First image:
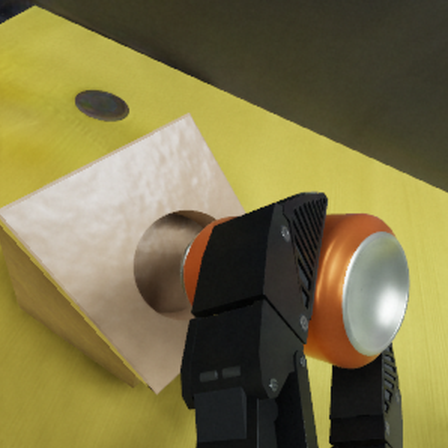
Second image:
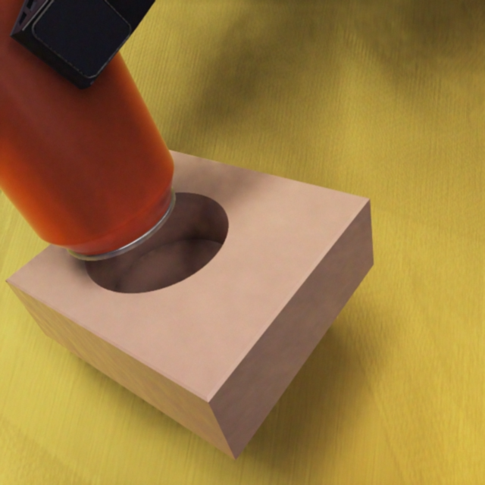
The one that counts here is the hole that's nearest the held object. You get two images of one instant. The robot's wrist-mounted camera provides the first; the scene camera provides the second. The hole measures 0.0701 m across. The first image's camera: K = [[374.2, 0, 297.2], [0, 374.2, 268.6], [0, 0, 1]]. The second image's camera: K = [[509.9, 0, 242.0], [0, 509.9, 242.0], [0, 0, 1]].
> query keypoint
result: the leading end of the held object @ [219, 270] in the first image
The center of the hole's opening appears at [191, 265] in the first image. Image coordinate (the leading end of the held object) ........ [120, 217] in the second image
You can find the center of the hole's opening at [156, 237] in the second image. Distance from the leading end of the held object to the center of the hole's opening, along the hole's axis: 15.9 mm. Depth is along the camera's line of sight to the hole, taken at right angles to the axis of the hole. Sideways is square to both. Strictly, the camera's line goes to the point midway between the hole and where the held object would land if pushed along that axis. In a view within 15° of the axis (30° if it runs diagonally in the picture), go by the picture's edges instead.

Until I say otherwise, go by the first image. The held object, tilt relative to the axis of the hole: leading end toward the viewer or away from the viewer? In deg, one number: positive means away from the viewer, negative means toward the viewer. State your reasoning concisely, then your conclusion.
Leading end at [219, 270]
50 mm back along its center line: [273, 278]
If it were straight, that would be at [265, 276]
The difference has a component of 8.8 px away from the viewer
At about 1.54 px/mm, that's 8.8 / 1.54 = 5.7 mm
Its rear end leans asin(5.7 / 50) = 7° that way, so its leading end points toward the viewer
=> -7
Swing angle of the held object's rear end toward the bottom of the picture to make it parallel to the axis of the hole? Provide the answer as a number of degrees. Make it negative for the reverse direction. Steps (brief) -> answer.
Leading end at [219, 270]
50 mm back along its center line: [273, 278]
If it were straight, that would be at [265, 276]
The difference has a component of 1.4 px toward the bottom of the picture
At about 1.9 px/mm, that's 1.4 / 1.9 = 0.7 mm
Its rear end leans asin(0.7 / 50) = 1° that way, so its leading end points toward the top of the picture
=> -1
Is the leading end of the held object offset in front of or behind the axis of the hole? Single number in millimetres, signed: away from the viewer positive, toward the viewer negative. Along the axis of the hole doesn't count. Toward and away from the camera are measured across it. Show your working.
The first image: leading end at [219, 270], hole at [191, 265]
The second image: leading end at [120, 217], hole at [156, 237]
Let g be the gap along the axis, d the offset away from the first image's camera, and s the offset downward in the first image
s ≈ 0.7 mm
In the first image it looks 17.0 mm out along the axis: 0.41 g + 0.91 d = 17.0
In the second image it looks 14.6 mm out along the axis: 0.8 g + 0.12 d + 0.58 s = 14.6
Solving: g = 16.0 mm, d = 11.5 mm
=> 11.5
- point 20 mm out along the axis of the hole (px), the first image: [205, 267]
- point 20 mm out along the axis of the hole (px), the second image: [142, 204]
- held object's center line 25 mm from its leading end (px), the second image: [92, 173]
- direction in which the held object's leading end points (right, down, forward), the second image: [0.32, 0.71, 0.63]
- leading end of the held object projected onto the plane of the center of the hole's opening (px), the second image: [132, 243]
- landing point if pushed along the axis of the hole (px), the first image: [207, 268]
